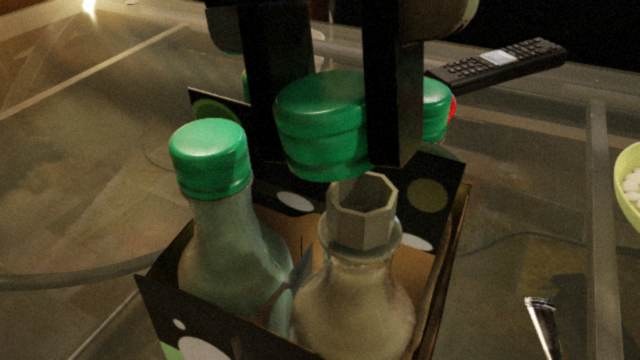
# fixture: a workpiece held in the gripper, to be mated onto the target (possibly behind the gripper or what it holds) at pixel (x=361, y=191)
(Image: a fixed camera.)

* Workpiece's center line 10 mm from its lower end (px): x=329, y=117
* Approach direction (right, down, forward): [0.01, 0.77, 0.64]
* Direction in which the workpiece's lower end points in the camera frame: [0.21, 0.80, 0.56]
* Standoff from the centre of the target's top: 17.2 mm
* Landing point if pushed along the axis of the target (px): x=336, y=203

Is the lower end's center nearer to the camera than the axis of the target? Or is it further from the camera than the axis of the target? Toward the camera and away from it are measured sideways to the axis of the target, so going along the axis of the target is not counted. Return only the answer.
Nearer

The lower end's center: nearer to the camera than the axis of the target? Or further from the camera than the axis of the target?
Nearer

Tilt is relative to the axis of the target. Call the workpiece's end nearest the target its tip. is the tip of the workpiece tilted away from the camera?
no

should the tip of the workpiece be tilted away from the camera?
yes
